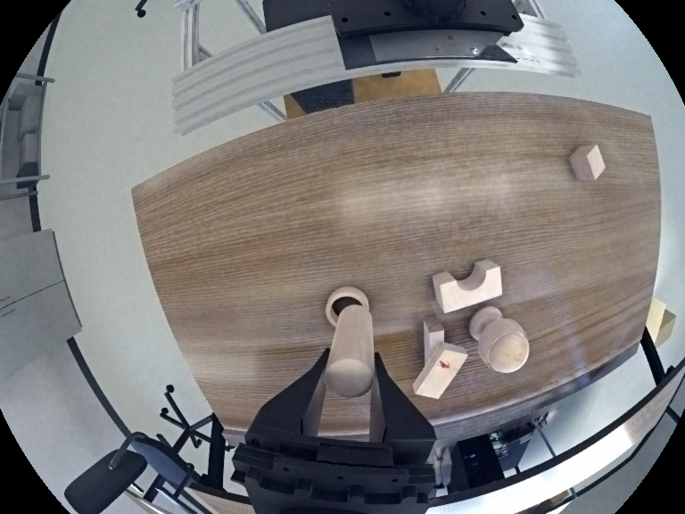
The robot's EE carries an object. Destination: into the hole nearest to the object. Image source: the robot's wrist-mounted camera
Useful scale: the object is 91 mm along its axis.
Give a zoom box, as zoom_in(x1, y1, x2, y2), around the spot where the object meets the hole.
zoom_in(280, 240, 450, 410)
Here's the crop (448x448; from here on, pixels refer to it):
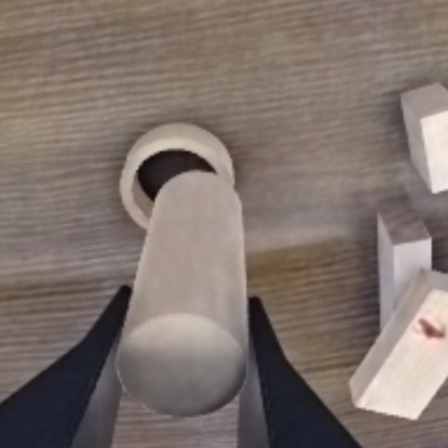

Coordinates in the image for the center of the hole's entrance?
[176, 190]

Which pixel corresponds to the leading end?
[197, 211]

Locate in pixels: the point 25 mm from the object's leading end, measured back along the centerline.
[194, 243]

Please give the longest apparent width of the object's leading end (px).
87

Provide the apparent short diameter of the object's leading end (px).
79

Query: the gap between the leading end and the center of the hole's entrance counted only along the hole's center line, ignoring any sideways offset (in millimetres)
15.4

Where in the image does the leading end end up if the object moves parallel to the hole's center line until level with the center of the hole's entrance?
[199, 192]

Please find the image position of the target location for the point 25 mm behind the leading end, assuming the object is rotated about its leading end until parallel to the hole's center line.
[193, 248]

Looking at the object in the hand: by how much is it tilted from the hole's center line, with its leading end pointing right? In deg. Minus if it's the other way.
0

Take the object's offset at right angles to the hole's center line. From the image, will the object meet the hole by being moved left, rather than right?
Yes

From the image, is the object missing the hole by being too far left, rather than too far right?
No

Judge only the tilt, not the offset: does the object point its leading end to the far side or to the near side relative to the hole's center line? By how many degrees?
5° to the far side

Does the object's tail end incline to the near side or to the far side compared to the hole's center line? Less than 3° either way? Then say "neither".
near side

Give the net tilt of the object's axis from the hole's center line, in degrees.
5
